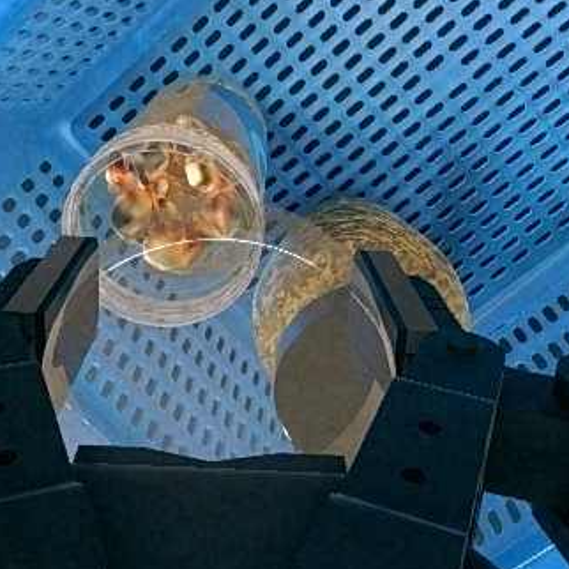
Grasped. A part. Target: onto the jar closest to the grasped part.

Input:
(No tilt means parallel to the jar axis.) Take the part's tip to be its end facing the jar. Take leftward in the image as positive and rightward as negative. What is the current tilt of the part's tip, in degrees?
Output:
3°
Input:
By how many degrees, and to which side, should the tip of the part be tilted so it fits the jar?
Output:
3° to the right
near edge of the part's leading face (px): [268, 203]
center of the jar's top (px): [161, 236]
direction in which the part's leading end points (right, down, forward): [-0.01, -0.30, 0.95]
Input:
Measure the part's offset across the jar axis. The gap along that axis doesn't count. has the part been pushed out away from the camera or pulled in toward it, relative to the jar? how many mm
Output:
pulled in toward the camera, 15 mm
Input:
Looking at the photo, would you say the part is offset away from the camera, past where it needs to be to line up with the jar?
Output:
No
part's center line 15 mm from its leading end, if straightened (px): [213, 397]
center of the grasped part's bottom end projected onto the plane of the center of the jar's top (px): [243, 206]
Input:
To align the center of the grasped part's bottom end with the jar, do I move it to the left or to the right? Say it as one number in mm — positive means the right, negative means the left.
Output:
-19
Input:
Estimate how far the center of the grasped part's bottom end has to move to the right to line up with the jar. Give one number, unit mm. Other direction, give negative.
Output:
-19
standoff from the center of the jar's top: 76 mm
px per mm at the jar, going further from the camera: 3.4
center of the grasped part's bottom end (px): [221, 348]
